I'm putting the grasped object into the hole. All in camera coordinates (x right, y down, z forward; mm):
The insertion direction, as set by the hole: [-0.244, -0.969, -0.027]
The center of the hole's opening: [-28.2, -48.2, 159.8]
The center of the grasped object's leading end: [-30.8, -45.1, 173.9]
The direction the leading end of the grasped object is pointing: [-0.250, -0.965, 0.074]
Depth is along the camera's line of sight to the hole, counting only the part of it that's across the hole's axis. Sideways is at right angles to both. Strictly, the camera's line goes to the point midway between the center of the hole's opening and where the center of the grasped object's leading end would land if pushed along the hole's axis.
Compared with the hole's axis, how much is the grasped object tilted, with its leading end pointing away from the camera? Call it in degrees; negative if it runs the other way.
6
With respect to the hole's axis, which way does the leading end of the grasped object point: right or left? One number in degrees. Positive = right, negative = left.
0
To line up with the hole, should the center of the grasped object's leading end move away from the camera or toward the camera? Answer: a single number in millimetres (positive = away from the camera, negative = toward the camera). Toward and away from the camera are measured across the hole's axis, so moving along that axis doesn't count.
-14.2
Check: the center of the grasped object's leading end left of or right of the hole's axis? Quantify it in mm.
left, 1.9 mm
